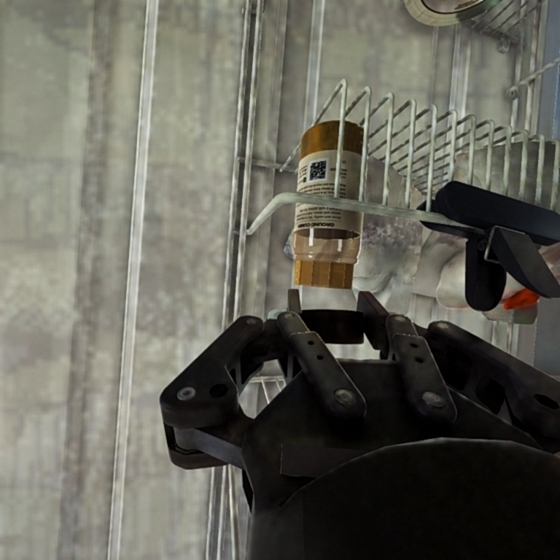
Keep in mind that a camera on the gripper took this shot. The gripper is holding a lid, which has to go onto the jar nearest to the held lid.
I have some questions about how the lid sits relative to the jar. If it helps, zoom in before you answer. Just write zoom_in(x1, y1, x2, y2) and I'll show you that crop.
zoom_in(260, 240, 390, 370)
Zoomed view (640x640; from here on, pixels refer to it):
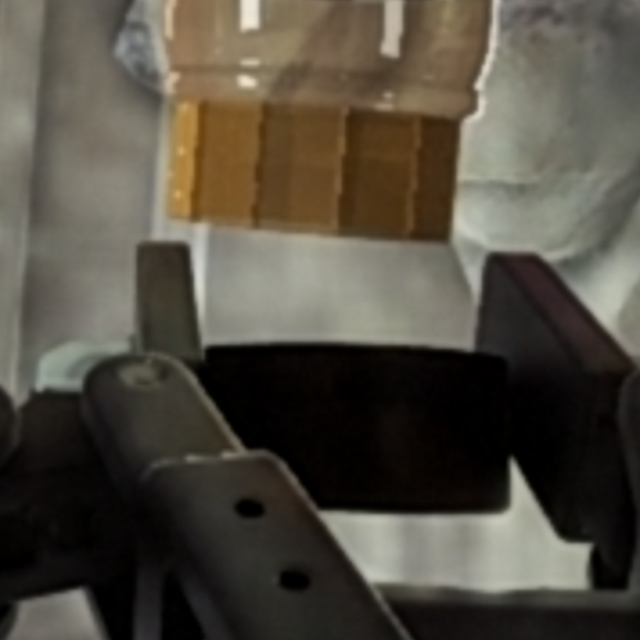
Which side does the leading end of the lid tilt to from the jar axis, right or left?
Left
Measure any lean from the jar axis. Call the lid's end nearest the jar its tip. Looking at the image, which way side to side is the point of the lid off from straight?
Left
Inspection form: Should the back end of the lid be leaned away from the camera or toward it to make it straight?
The back end should be leaned 13.0° away from the camera.
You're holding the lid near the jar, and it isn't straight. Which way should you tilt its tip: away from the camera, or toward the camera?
toward
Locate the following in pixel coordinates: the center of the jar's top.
(308, 228)
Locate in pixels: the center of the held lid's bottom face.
(336, 358)
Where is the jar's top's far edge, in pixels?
(310, 224)
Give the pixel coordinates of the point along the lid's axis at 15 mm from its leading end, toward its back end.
(337, 471)
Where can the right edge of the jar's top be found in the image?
(453, 241)
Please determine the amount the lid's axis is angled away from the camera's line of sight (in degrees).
85.0°
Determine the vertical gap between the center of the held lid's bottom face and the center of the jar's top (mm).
17.3 mm
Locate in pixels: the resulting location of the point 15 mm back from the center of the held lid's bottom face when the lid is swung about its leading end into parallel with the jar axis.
(327, 467)
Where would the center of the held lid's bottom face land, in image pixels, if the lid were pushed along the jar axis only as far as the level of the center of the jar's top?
(347, 232)
